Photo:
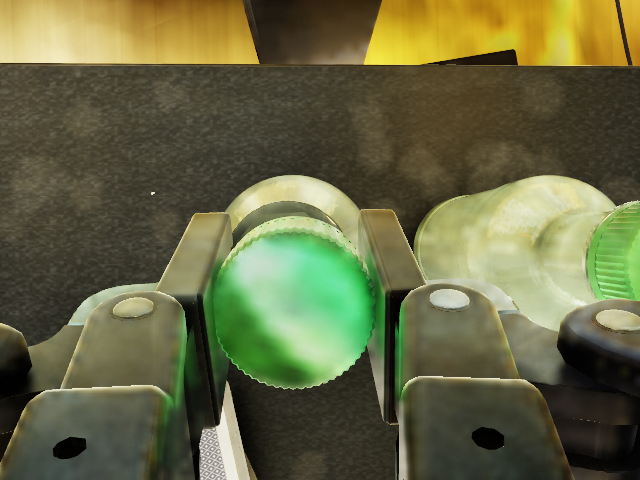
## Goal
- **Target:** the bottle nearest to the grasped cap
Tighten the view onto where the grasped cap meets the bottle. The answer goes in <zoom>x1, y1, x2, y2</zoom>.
<zoom>130, 110, 400, 380</zoom>
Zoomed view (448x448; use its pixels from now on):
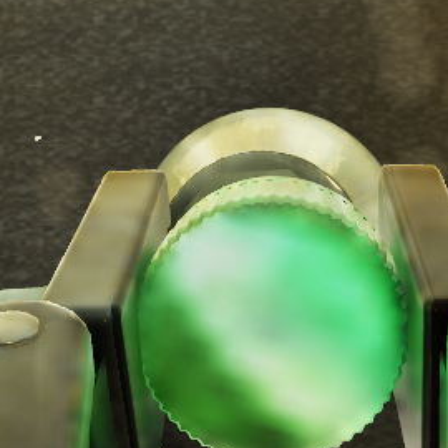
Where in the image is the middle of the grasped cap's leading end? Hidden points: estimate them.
(275, 296)
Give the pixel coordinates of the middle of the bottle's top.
(258, 260)
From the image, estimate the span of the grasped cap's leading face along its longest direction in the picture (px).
243
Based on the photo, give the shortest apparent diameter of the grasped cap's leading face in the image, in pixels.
236
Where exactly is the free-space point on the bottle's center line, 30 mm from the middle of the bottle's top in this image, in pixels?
(246, 277)
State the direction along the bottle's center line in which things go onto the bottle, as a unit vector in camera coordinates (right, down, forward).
[-0.02, 0.00, 1.00]
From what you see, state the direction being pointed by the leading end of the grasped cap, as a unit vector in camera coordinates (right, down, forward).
[-0.02, -0.15, 0.99]
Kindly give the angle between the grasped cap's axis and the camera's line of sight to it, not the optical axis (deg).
13
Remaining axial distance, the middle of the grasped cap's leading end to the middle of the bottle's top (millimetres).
Unclear when looking along the axis: probably 0 to 6 mm. A look from the side would help.
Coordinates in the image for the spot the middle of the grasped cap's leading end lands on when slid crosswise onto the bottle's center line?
(257, 262)
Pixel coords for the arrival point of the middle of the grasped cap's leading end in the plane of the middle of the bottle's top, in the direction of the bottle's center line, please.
(275, 294)
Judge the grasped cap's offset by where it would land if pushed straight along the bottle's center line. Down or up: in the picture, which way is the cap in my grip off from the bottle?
down
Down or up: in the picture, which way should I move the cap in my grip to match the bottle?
up
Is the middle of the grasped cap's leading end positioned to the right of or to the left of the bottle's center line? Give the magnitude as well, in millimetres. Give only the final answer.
1.9 mm right
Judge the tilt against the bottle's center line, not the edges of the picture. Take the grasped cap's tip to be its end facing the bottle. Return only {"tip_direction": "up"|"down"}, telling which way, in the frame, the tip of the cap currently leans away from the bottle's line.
{"tip_direction": "up"}
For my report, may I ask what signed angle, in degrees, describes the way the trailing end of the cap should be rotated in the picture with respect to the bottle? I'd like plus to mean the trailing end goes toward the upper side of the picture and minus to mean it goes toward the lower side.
+8°
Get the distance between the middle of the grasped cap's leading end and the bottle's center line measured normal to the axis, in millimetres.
4.2
